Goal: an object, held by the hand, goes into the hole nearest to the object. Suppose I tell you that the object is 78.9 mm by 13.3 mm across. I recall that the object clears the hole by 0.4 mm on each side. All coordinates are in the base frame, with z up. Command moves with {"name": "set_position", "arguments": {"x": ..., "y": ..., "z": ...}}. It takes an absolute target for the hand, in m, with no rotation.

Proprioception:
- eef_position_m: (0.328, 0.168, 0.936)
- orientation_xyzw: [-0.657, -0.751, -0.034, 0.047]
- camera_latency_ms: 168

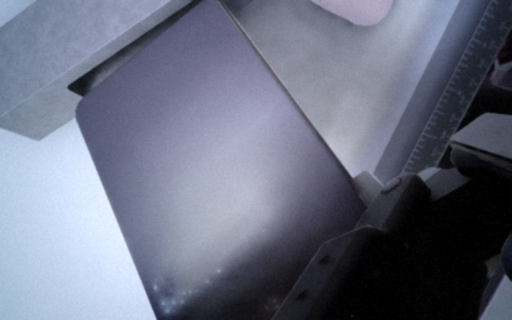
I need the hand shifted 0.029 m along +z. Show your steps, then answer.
Now at (0.328, 0.168, 0.936)
Move by (0.000, 0.000, 0.029)
x: 0.328 + 0.000 = 0.328
y: 0.168 + 0.000 = 0.168
z: 0.936 + 0.029 = 0.965
So: {"name": "set_position", "arguments": {"x": 0.328, "y": 0.168, "z": 0.965}}
